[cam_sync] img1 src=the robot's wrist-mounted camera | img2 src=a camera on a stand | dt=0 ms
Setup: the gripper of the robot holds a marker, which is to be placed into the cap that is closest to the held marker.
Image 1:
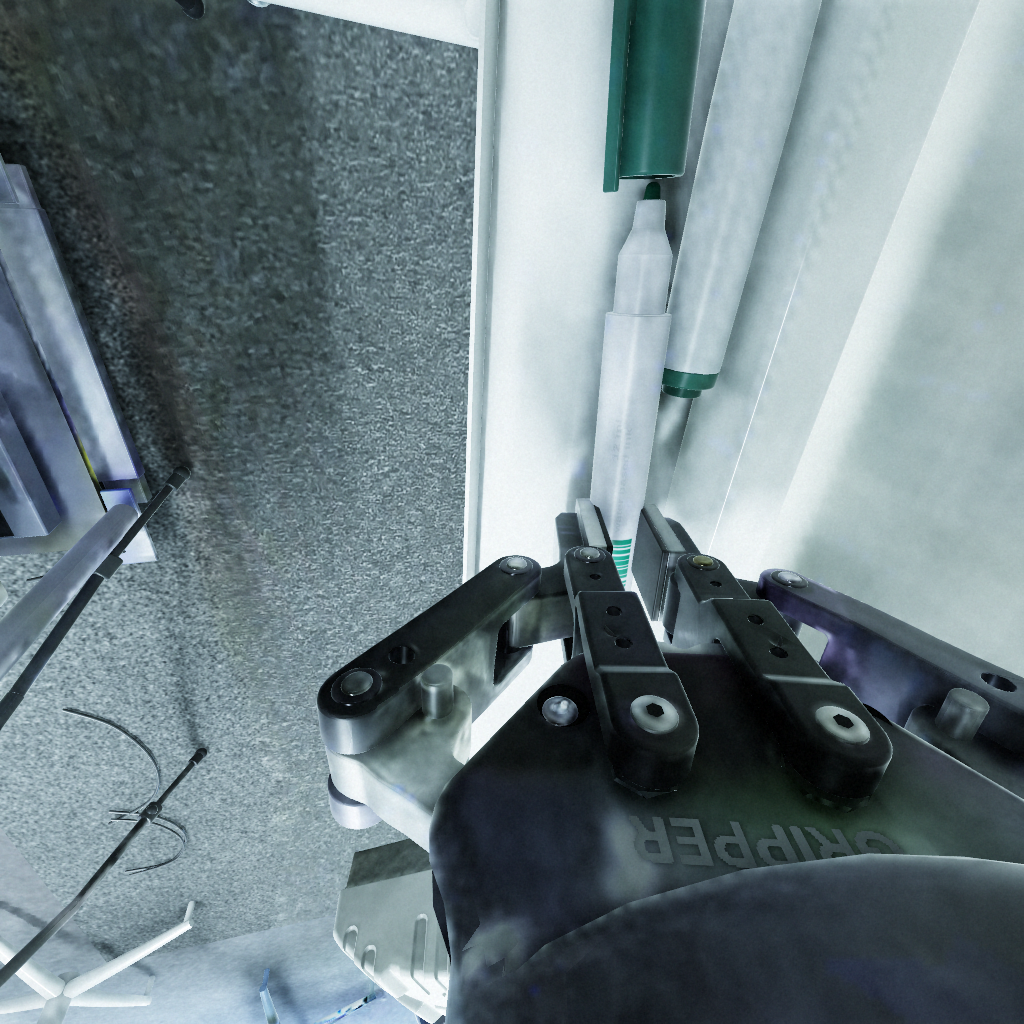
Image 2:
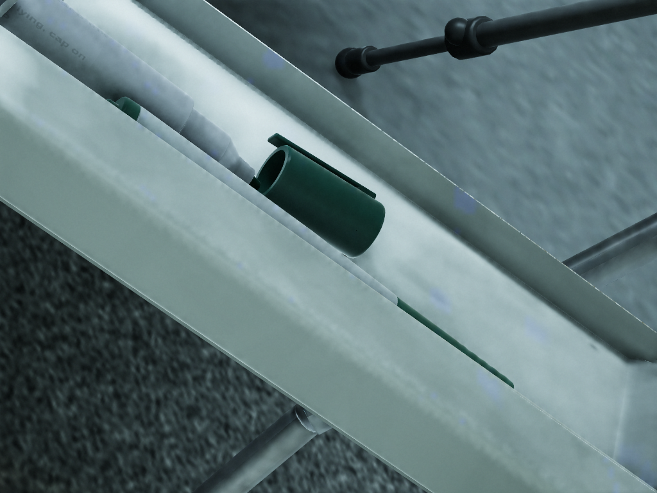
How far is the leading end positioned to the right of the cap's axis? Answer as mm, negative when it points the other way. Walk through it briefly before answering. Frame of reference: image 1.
Leading end at (653, 181), cap at (645, 177)
Gap along the axis ≈ 0.8 mm
Pushed straight in, it lands at (654, 178)
Its miss has a component of 8.9 px to the right
Scale that way ≈ 4.29 px/mm
Offset = 8.9 / 4.29 = 2.1 mm
Answer: 2.1
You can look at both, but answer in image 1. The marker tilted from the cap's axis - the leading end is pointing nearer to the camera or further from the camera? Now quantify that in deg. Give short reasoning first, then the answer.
If it were straight, the marker would be seen about 87° from end-on
It's seen about 82° from end-on
Its back end leans 87 - 82 = 5° nearer to the camera, so its leading end points further from the camera
Answer: 5 degrees further
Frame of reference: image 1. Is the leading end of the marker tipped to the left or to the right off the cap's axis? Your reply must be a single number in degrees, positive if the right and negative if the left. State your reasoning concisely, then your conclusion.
Leading end at (653, 181)
50 mm back along its center line: (629, 387)
If it were straight, that would be at (633, 383)
The difference has a component of 2.9 px to the left
At about 3.48 px/mm, that's 2.9 / 3.48 = 0.8 mm
Its back end leans asin(0.8 / 50) = 1° that way, so its leading end points to the right
Answer: 1
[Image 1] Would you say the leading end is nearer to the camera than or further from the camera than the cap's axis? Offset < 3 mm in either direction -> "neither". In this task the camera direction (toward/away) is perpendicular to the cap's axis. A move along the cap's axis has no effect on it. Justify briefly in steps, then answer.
Image 1: leading end at (653, 181), cap at (645, 177)
Image 2: leading end at (258, 188), cap at (270, 172)
Let g be the gap along the axis, d the offset away from image 1's camera, and s the offset to the right in image 1
s ≈ 2.1 mm
In image 1 it looks 1.0 mm out along the axis: 1.0 g + 0.05 d = 1.0
In image 2 it looks 5.3 mm across the axis (down is positive): 0.97 d + 0.25 s = 5.3
Solving: g = 0.8 mm, d = 4.9 mm
Answer: Further
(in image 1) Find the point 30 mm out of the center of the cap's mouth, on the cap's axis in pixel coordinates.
(632, 312)
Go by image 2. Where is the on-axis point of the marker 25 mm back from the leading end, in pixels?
(187, 135)
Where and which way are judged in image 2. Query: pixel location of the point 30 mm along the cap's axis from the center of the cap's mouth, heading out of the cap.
(179, 117)
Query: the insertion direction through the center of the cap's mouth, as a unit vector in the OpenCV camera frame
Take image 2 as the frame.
[0.80, 0.48, 0.37]
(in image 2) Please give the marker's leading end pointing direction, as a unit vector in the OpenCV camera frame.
[0.74, 0.55, 0.38]
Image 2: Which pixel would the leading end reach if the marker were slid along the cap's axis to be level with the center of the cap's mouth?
(260, 189)
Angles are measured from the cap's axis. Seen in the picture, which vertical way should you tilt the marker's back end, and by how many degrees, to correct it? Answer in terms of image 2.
Down, 5°
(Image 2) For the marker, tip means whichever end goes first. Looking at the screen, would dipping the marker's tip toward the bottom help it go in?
No
